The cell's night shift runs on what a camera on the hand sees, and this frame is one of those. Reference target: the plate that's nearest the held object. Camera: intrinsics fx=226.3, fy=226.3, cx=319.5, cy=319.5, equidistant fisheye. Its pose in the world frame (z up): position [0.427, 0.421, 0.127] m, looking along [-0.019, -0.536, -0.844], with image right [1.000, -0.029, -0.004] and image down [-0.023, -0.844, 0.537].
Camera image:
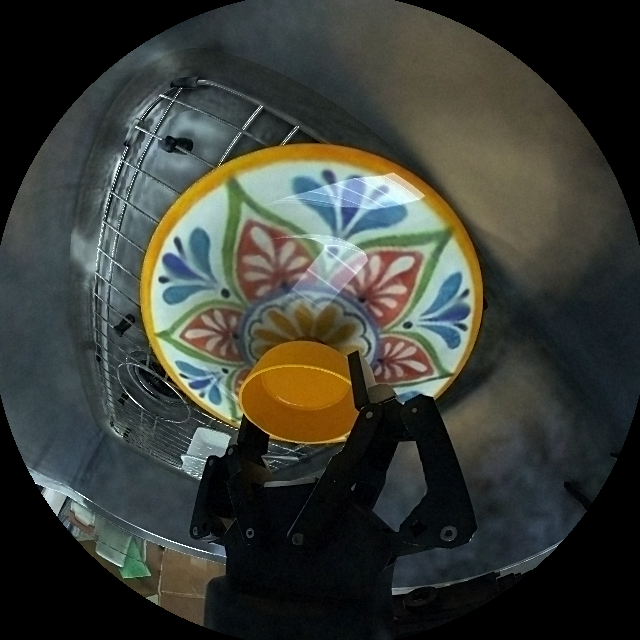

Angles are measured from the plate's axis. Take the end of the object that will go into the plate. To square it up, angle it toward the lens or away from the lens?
Toward the lens

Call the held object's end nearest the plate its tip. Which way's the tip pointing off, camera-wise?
Away from the camera.

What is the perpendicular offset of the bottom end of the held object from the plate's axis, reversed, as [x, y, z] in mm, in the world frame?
[-0.2, -0.3, 0.0]

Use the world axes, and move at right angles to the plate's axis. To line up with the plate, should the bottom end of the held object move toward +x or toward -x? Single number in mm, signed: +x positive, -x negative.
-0.2

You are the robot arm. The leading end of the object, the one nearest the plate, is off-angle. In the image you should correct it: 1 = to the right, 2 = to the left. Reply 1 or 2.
2

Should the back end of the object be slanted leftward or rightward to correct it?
It should be slanted rightward.
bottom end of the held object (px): (305, 378)
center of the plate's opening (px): (306, 364)
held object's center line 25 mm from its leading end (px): (301, 408)
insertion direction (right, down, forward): [0.00, -0.54, 0.84]
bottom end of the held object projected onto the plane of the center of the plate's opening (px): (306, 364)
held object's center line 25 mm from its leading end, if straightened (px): (303, 409)
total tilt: 3.5°
